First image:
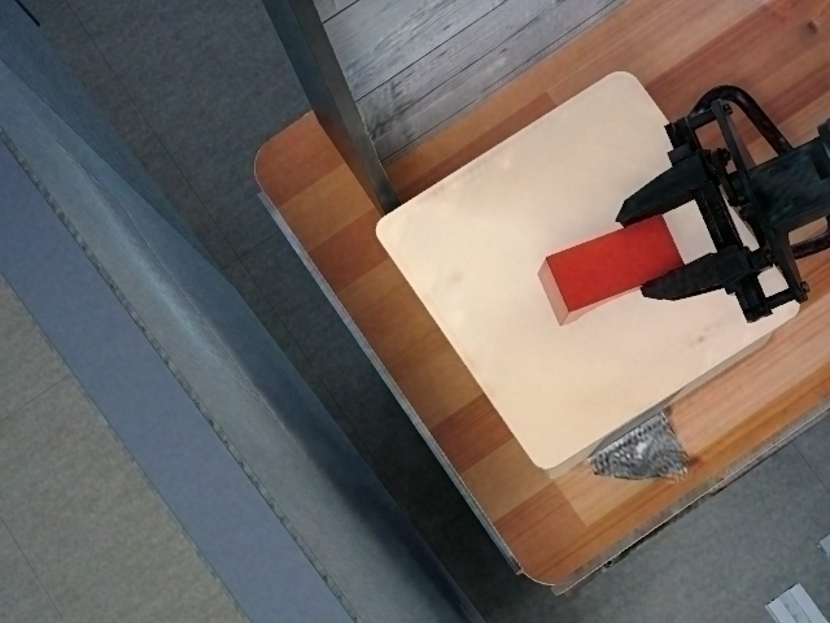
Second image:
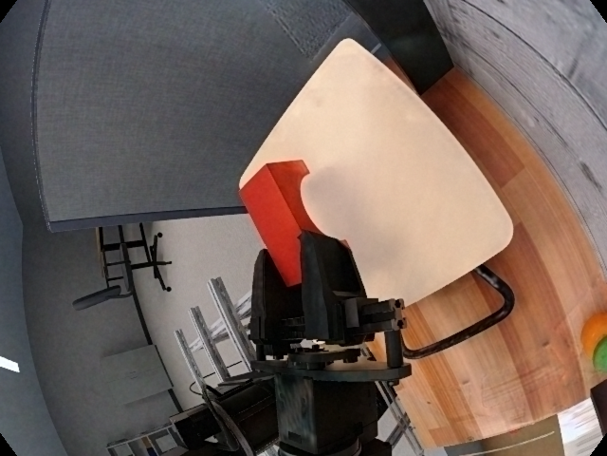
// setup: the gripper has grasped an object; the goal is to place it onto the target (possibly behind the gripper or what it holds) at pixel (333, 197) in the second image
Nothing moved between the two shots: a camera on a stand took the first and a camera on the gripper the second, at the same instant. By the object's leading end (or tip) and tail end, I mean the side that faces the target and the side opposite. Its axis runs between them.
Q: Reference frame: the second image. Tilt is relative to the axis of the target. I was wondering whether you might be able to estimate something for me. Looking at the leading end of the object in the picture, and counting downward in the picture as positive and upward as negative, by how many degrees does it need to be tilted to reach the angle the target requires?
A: +10°

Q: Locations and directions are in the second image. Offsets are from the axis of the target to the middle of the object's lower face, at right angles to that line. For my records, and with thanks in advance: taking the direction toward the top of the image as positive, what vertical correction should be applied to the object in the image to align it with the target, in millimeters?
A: +10.1 mm

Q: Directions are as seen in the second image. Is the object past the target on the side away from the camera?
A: Yes

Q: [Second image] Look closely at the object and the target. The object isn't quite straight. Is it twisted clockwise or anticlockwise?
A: clockwise

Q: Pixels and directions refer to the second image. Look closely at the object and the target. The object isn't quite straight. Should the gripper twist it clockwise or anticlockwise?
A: anticlockwise

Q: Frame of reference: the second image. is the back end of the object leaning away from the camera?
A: no

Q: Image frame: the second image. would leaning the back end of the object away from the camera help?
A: yes
